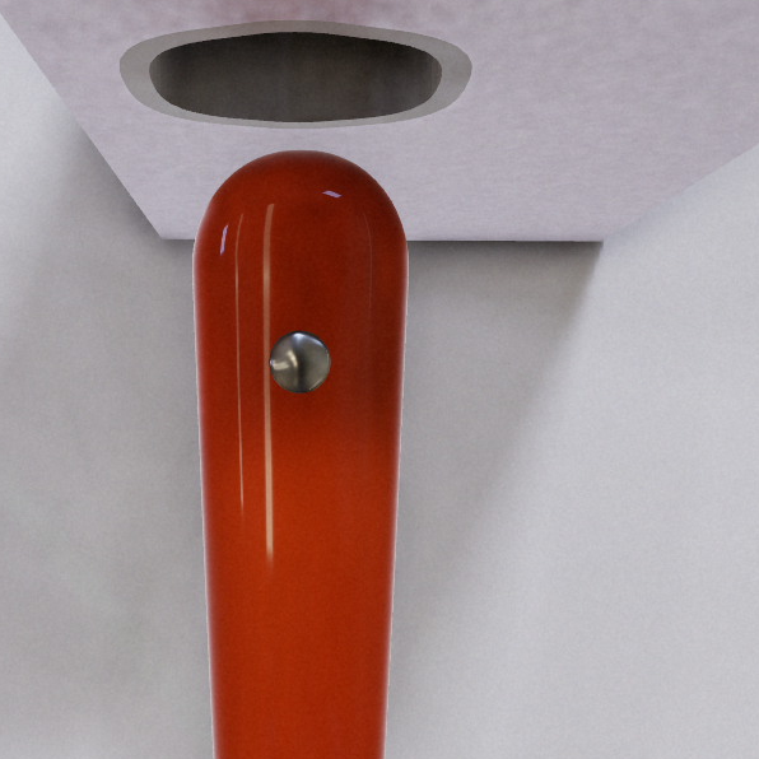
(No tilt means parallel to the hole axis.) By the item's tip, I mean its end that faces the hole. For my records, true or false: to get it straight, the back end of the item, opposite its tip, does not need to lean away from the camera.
True
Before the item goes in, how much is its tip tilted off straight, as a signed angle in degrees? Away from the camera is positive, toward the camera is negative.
-4°
